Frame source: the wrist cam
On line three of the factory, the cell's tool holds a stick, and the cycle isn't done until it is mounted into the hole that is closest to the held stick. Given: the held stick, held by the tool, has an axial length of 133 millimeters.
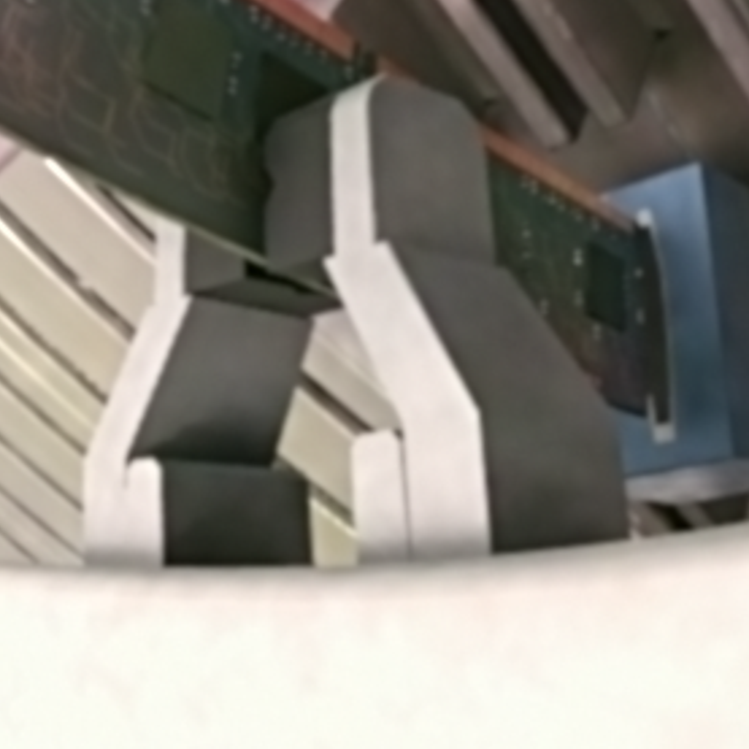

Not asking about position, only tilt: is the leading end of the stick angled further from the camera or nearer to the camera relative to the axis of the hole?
Nearer
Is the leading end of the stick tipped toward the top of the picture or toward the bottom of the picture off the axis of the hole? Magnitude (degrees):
Down, 4.5°
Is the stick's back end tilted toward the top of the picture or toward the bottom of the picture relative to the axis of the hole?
Up
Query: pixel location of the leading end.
(642, 318)
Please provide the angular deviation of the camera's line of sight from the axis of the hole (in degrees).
32.3°
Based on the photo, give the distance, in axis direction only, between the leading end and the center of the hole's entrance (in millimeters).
3.3 mm
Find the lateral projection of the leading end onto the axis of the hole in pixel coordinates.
(642, 319)
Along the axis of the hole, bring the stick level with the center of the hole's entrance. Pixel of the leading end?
(653, 322)
